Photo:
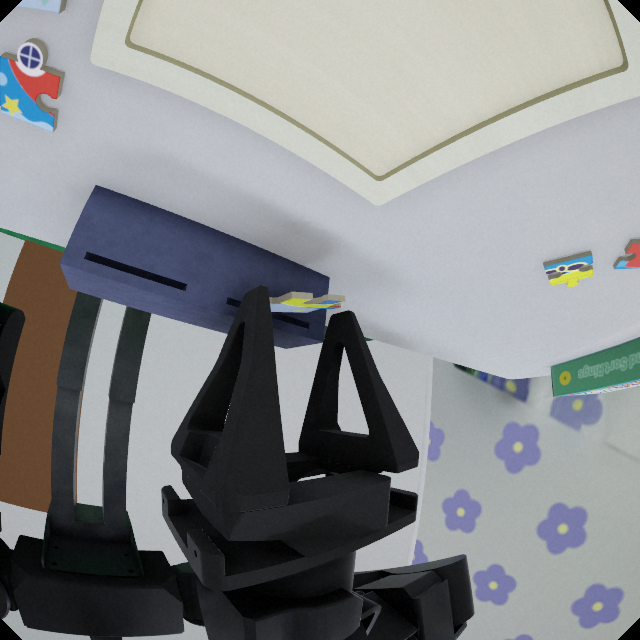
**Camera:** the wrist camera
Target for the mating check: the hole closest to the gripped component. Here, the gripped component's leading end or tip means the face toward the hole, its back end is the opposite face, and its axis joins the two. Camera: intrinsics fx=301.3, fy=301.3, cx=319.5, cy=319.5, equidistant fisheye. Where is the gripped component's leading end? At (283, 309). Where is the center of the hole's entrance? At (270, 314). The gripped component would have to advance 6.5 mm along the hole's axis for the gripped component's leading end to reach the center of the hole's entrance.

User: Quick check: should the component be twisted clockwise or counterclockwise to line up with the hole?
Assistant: clockwise
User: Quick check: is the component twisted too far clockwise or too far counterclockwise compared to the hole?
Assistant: counterclockwise
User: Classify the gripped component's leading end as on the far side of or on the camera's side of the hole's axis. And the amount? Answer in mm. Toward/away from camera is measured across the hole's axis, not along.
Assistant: far side, 3.8 mm
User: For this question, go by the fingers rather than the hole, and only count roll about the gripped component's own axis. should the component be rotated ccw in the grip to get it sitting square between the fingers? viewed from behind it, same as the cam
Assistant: no
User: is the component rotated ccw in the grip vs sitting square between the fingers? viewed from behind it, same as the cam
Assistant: yes
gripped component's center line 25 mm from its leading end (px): (315, 298)
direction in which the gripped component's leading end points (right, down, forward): [-0.64, 0.16, 0.75]
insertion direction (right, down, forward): [-0.63, 0.17, 0.76]
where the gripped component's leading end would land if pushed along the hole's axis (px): (276, 312)
